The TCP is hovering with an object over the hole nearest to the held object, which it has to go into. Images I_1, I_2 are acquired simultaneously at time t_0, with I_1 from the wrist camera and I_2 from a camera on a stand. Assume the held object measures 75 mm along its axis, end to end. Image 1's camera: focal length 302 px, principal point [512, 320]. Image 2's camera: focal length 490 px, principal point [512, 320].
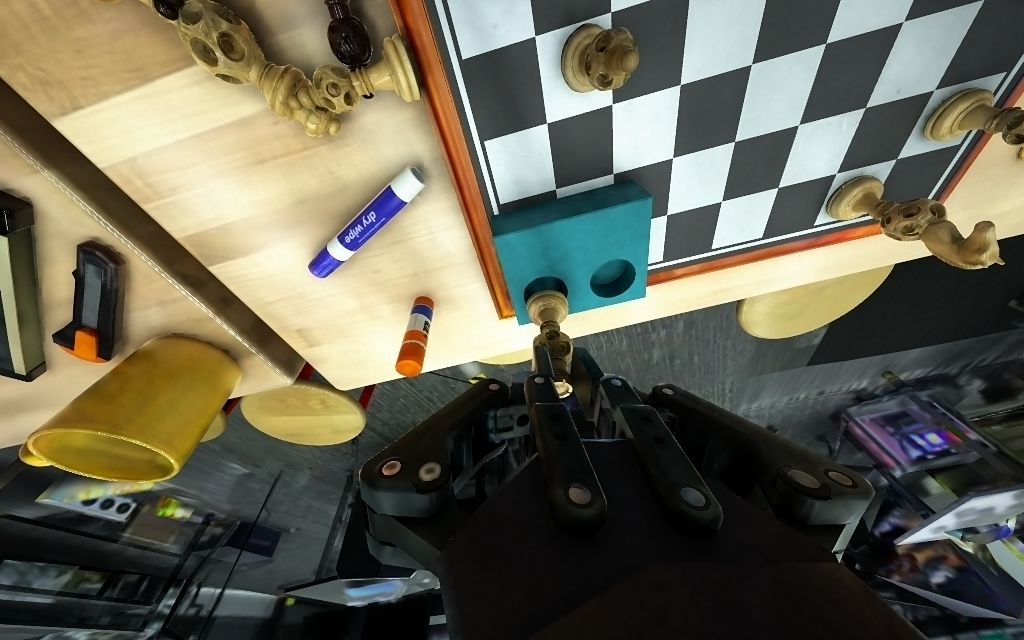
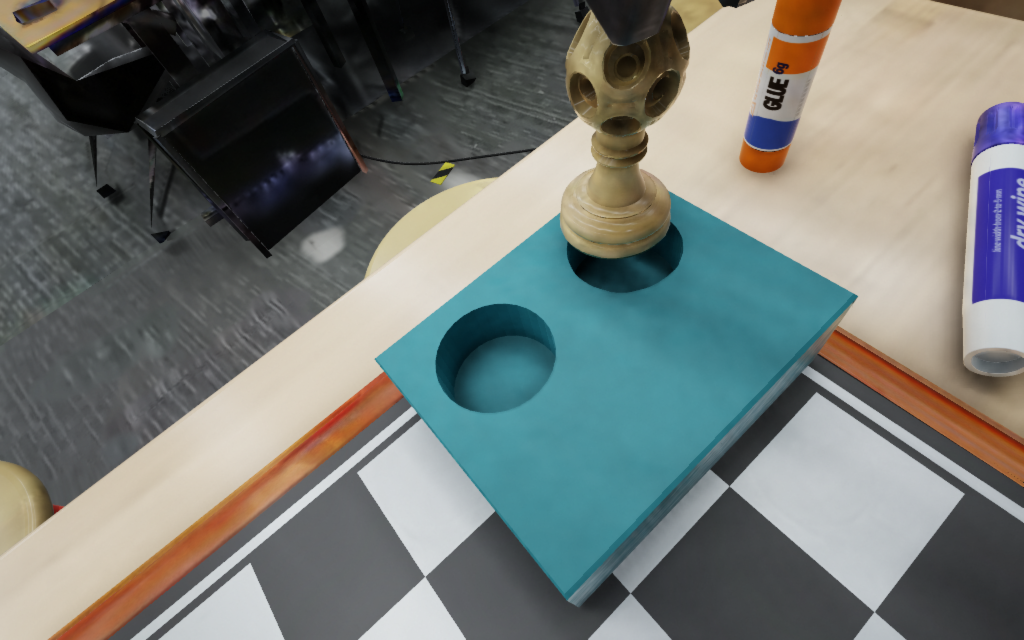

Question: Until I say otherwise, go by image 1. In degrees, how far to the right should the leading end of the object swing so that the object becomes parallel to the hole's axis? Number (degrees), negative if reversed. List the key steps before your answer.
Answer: Leading end at [546, 305]
50 mm back along its center line: [553, 357]
If it were straight, that would be at [560, 356]
The difference has a component of 6.4 px to the left
At about 1.66 px/mm, that's 6.4 / 1.66 = 3.9 mm
Its back end leans asin(3.9 / 50) = 4° that way, so its leading end points to the right
Answer: -4
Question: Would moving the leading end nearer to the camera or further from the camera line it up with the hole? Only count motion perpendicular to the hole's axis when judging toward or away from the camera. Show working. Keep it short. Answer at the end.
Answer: Image 1: leading end at [546, 305], hole at [545, 295]
Image 2: leading end at [613, 221], hole at [623, 246]
Let g be the gap along the axis, d the offset away from image 1's camera, and s the offset to the right in image 1
s ≈ -0.9 mm
In image 1 it looks 7.6 mm out along the axis: 0.61 g + 0.79 d = 7.6
In image 2 it looks -2.7 mm across the axis (right is positive): -0.77 d - 0.64 s = -2.7
Solving: g = 6.9 mm, d = 4.3 mm
Answer: Nearer
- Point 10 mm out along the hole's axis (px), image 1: [547, 303]
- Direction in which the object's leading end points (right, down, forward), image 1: [0.00, -0.66, 0.75]
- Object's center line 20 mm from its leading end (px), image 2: [617, 162]
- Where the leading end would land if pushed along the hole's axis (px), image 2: [613, 237]
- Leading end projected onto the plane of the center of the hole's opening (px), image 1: [545, 299]
